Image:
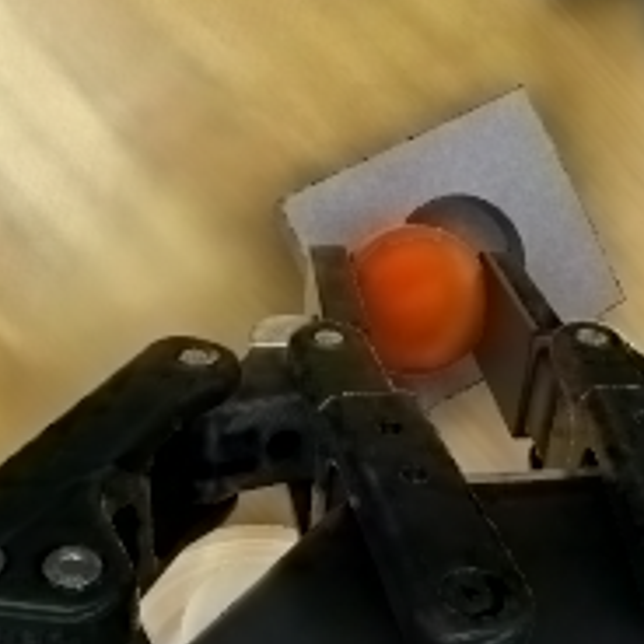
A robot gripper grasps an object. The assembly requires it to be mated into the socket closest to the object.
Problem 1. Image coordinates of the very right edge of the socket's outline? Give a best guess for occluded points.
(525, 261)
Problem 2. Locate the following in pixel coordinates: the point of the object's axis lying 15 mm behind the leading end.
(423, 304)
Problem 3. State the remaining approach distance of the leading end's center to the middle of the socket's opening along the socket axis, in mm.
Unclear at this size: roughly 4 to 24 mm. A closer look would help.
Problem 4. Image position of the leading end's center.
(405, 297)
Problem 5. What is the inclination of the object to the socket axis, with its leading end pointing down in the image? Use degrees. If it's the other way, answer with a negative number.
-6
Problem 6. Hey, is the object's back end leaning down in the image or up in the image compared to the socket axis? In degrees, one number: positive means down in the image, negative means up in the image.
6
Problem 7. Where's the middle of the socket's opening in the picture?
(460, 262)
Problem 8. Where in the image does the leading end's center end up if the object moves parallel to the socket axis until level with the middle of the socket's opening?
(392, 299)
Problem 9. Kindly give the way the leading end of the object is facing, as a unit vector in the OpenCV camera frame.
[-0.05, 0.03, 1.00]
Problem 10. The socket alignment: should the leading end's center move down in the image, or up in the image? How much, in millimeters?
up, 7.8 mm
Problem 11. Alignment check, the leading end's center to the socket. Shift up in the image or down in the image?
up
